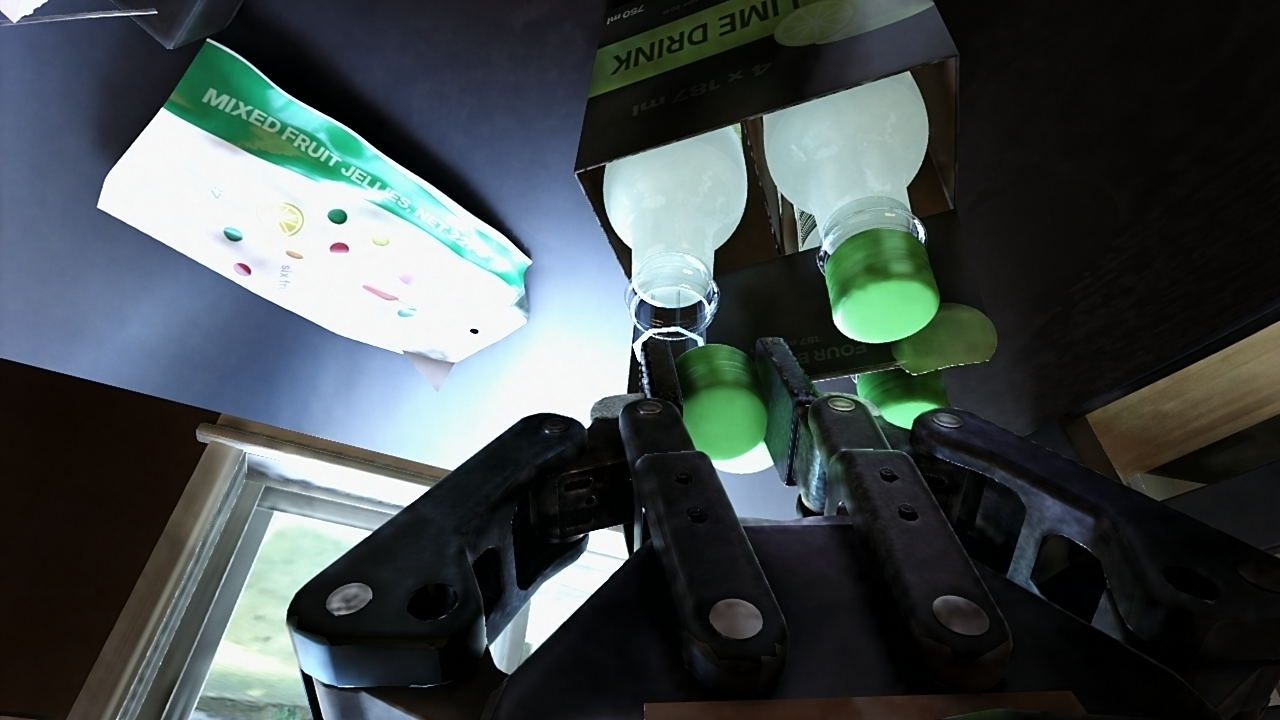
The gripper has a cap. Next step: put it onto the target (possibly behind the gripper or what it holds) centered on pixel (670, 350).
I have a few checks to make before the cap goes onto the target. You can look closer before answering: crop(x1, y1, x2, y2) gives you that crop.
crop(560, 310, 810, 560)
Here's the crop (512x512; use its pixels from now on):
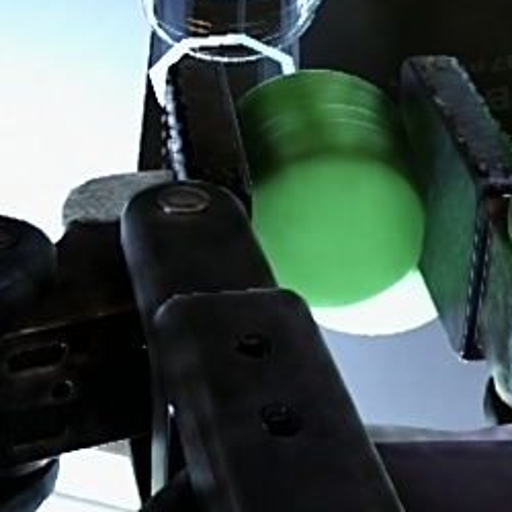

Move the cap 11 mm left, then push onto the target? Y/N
No. Tilt the cap's tail end 6° left and 20° farther from the camera, pivoting on its leading end. Then make that move, and guide it straight on.
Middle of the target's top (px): [225, 83]
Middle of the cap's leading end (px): [308, 151]
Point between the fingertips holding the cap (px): [308, 128]
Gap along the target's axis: 12 mm
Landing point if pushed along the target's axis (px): [306, 78]
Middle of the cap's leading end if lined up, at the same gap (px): [224, 155]
